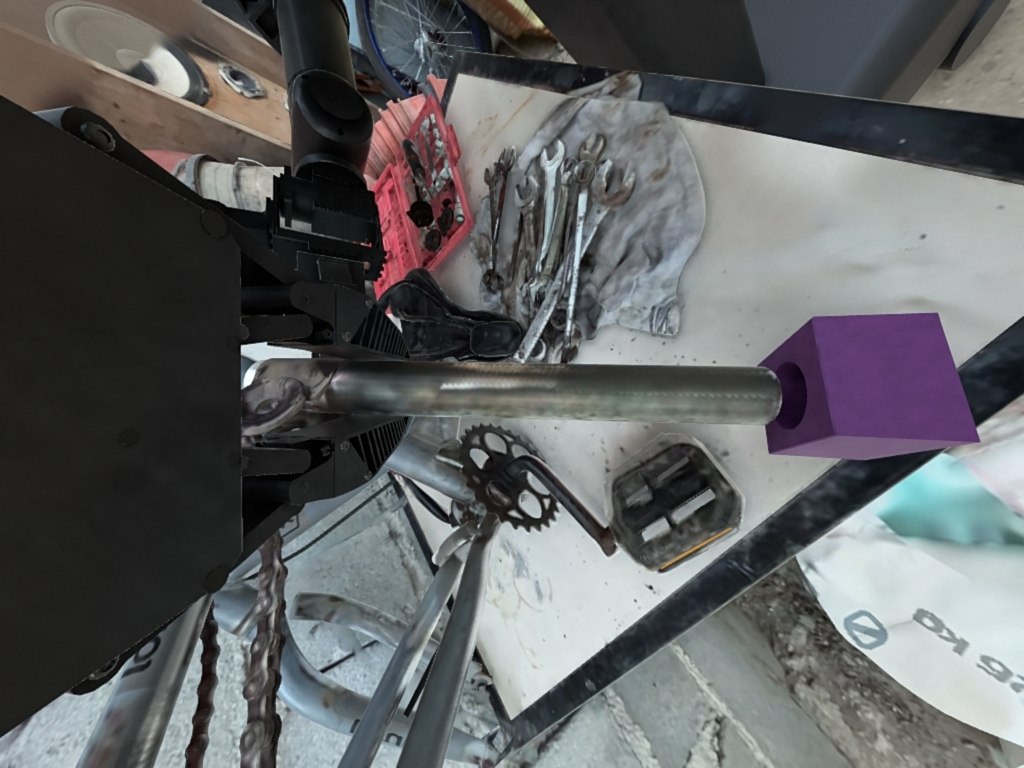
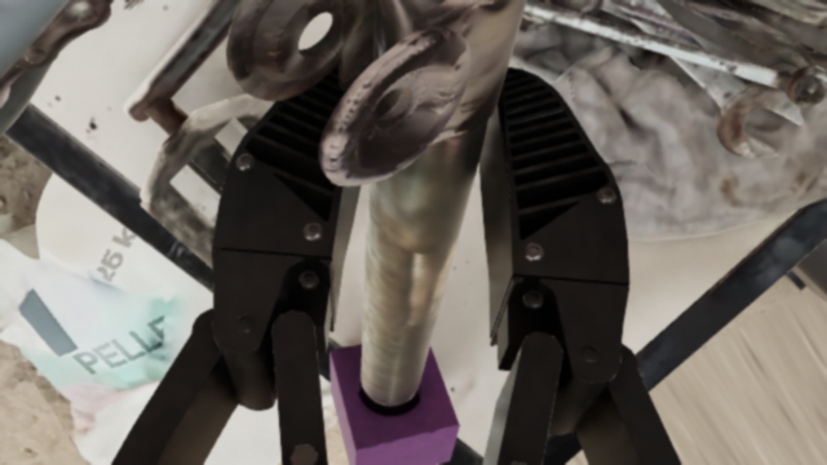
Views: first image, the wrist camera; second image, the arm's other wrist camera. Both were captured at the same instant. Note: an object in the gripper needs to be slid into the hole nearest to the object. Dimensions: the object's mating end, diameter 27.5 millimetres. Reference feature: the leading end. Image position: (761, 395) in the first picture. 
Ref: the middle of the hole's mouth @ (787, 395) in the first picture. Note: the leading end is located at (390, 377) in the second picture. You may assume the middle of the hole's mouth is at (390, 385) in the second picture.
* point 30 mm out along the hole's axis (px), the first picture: (714, 394)
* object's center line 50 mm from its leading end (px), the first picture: (651, 393)
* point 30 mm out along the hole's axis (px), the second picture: (394, 352)
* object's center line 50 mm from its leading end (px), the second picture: (396, 338)
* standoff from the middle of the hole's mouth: 11 mm
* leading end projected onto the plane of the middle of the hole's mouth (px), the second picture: (389, 389)
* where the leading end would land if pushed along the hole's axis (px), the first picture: (789, 396)
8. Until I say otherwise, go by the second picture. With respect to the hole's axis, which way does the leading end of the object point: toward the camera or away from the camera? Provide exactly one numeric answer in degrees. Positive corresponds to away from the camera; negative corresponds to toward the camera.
+11
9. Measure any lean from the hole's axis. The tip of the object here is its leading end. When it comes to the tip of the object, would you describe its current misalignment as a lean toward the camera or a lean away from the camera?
Away
